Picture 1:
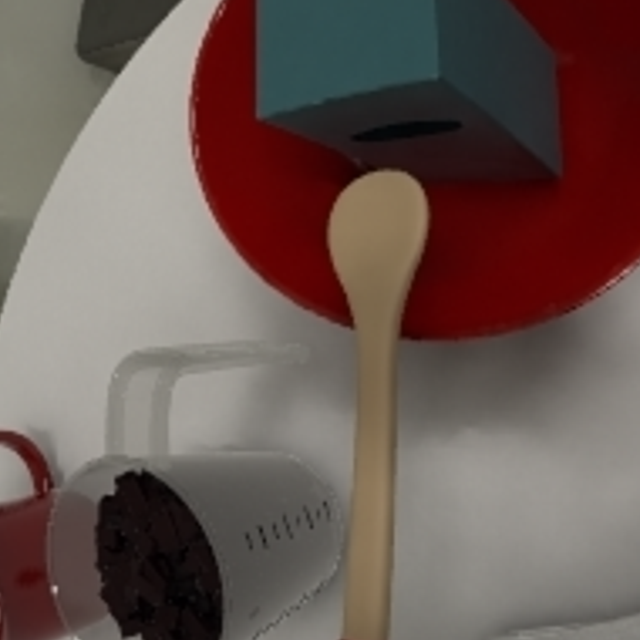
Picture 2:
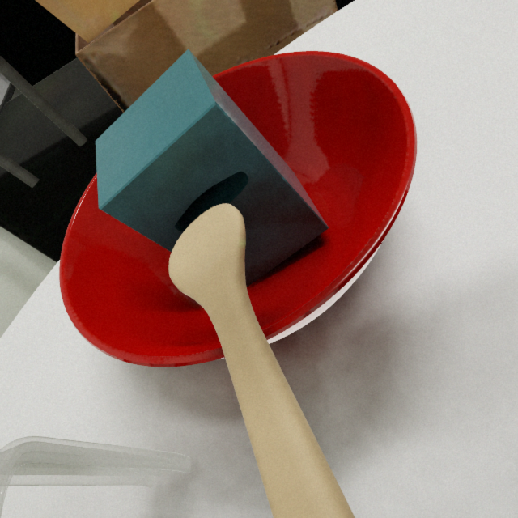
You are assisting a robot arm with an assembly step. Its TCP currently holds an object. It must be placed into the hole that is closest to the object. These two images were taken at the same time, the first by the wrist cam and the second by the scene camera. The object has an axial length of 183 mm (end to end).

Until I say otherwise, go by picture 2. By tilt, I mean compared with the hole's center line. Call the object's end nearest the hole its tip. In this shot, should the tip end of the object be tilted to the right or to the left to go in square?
It should be tilted to the right.
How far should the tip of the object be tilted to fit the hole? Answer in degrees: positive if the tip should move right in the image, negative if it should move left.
+3°
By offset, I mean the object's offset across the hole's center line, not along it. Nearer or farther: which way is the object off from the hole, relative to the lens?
Nearer
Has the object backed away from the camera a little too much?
No
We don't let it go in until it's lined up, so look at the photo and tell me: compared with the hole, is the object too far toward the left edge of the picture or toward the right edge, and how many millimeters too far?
Toward the left edge, 7.1 mm
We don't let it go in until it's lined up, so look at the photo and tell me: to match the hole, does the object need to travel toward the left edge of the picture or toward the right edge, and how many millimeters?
Toward the right edge, 7.1 mm
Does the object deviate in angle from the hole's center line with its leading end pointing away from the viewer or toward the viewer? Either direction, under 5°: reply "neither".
Away
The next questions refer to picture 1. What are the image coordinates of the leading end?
(375, 174)
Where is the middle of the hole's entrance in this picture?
(403, 130)
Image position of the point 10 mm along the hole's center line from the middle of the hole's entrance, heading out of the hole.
(404, 164)
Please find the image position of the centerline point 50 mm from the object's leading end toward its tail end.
(377, 355)
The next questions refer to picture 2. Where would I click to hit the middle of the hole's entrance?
(210, 202)
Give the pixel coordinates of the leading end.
(196, 223)
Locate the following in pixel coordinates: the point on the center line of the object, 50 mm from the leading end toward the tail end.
(235, 321)
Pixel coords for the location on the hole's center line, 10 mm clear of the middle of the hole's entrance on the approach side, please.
(216, 219)
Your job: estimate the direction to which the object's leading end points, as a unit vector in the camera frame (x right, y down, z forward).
[-0.31, -0.53, 0.79]
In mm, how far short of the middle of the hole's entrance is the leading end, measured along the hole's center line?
15.1 mm
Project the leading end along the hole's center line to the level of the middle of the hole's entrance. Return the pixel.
(188, 196)
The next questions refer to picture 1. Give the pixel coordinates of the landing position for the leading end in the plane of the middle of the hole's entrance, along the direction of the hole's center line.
(374, 122)
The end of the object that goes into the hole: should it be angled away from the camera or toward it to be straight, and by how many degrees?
Toward the camera, 13°
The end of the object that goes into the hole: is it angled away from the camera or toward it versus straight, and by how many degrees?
Away from the camera, 13°
